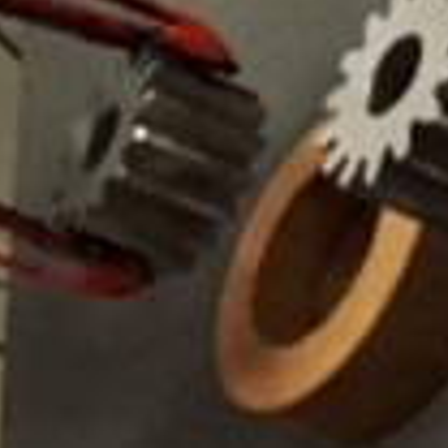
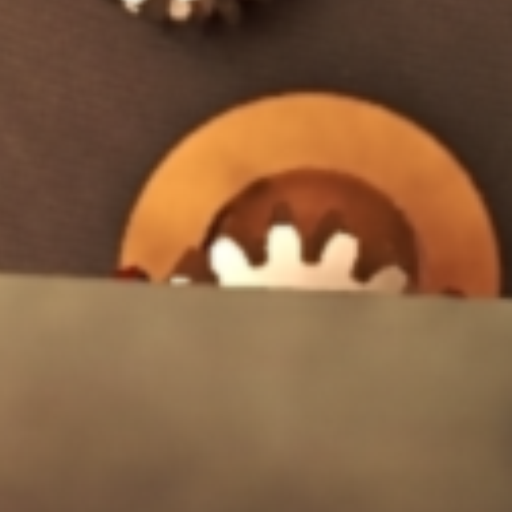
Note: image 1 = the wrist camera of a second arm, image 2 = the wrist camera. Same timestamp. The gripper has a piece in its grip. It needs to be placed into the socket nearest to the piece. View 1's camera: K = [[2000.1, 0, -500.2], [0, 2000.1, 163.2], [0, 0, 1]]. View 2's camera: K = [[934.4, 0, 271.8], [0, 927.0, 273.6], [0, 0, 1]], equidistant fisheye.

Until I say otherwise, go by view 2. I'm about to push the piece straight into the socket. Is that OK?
Not yet. Move the piece 3.8 mm to the right and 2.9 mm toward the top of the picture. Then push it straight in.
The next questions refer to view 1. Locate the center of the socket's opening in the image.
[314, 249]
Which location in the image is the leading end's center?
[210, 185]
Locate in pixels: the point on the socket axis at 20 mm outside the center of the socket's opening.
[228, 211]
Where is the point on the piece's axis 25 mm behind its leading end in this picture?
[101, 139]
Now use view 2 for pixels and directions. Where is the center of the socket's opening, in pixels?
[310, 287]
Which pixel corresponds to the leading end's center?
[289, 331]
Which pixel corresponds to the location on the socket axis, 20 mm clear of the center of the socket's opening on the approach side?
[312, 308]
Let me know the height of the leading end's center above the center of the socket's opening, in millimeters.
24.4 mm
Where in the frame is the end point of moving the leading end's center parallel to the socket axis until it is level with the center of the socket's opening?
[290, 302]
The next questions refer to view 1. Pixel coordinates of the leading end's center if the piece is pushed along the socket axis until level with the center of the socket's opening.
[315, 231]
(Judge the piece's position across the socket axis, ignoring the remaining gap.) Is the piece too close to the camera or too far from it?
Too far
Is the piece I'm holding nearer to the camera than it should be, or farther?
It's farther than it should be.
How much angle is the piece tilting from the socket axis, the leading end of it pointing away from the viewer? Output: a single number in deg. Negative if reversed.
-1
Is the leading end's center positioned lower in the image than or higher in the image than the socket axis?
higher
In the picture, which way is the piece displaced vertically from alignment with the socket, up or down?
Up
